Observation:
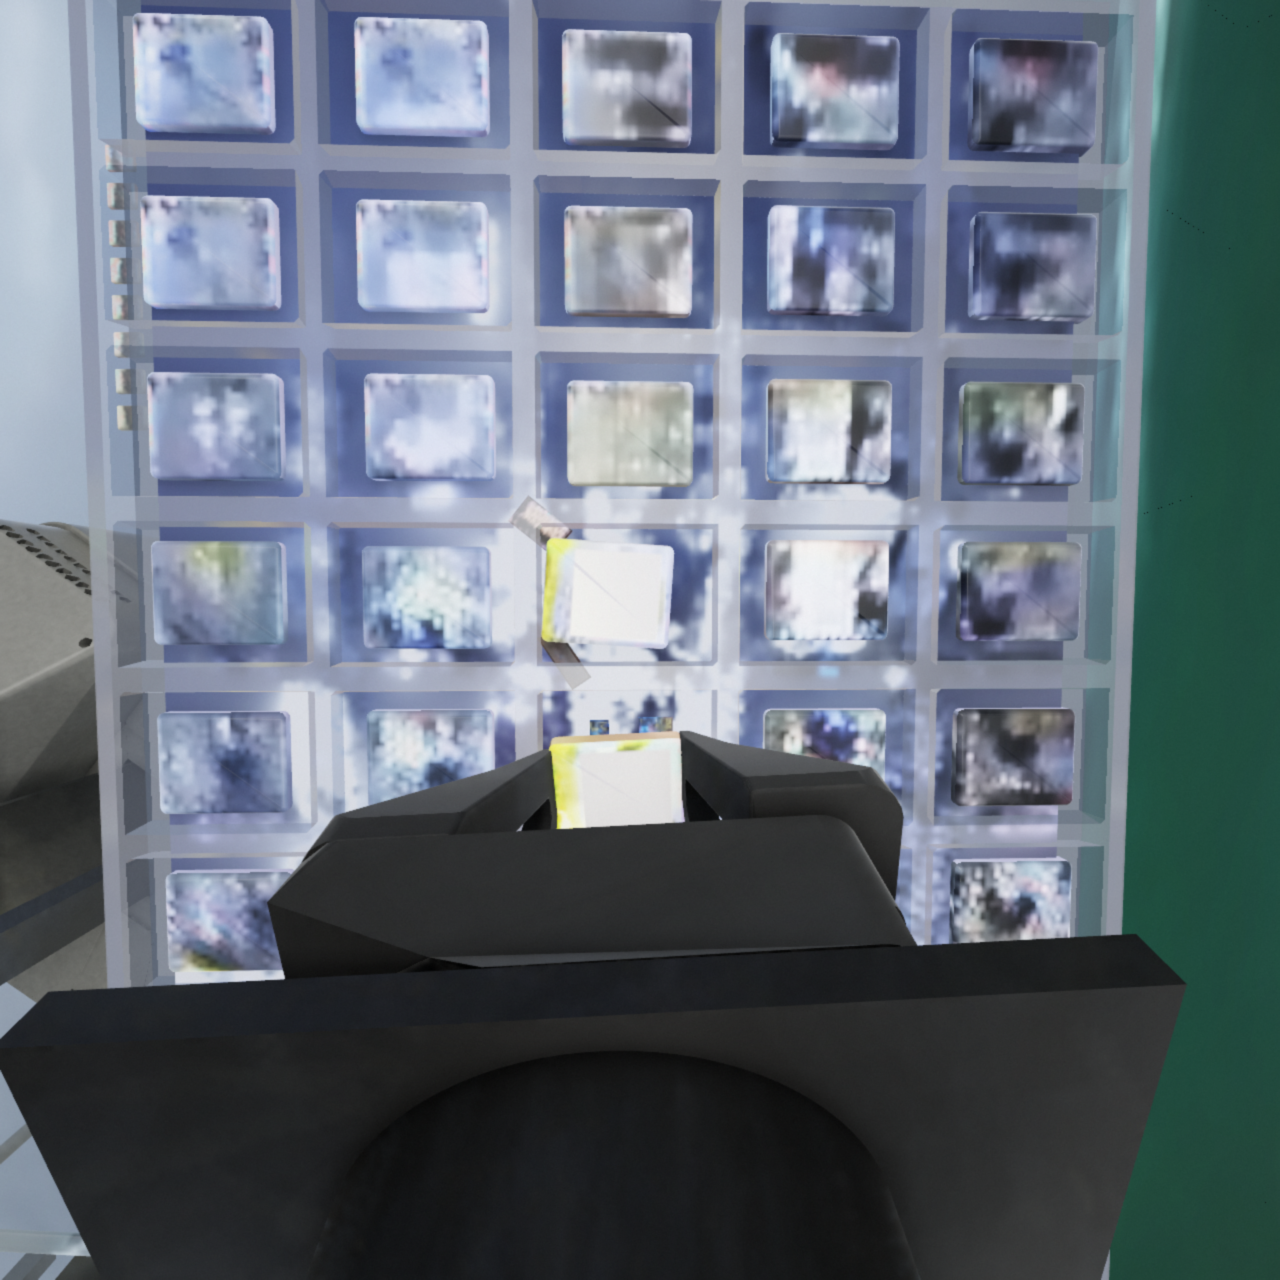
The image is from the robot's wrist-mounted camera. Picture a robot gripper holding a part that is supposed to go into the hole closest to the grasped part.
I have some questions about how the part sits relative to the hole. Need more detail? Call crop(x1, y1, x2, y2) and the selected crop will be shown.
crop(480, 610, 800, 930)
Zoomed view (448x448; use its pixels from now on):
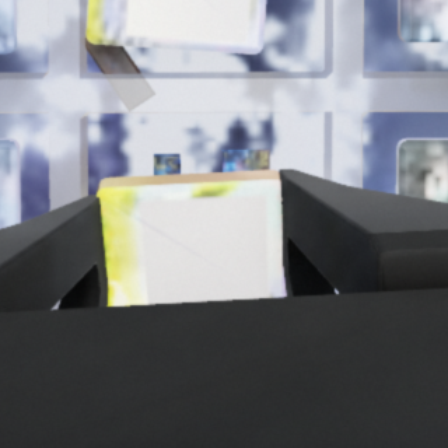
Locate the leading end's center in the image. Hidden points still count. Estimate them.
[193, 237]
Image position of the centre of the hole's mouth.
[206, 209]
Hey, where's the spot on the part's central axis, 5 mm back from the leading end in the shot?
[193, 252]
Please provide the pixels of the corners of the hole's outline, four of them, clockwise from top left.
[79, 111], [332, 110], [331, 305], [81, 308]
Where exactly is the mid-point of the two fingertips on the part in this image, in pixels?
[192, 216]
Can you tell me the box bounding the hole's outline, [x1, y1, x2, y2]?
[79, 110, 332, 308]
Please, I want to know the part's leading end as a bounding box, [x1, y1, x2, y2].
[97, 167, 284, 304]
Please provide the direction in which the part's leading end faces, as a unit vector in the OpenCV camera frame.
[-0.03, -0.32, 0.95]
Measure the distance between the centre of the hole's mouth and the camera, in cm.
16.9 cm
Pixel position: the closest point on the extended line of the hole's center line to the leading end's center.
[207, 215]
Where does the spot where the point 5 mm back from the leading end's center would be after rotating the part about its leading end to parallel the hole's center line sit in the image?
[193, 245]
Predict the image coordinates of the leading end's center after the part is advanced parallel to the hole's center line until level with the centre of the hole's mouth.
[193, 231]
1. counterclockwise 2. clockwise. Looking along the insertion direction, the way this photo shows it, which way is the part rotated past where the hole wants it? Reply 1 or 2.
1
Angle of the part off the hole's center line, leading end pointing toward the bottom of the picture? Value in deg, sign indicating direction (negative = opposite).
-16
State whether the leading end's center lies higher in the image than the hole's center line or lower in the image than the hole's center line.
lower
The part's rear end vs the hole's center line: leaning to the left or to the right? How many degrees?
0°
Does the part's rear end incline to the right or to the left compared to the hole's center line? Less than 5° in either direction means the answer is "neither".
neither
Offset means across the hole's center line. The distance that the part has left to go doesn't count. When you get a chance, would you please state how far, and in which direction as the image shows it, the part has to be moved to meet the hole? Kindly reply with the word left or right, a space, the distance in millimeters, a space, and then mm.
right 2.4 mm
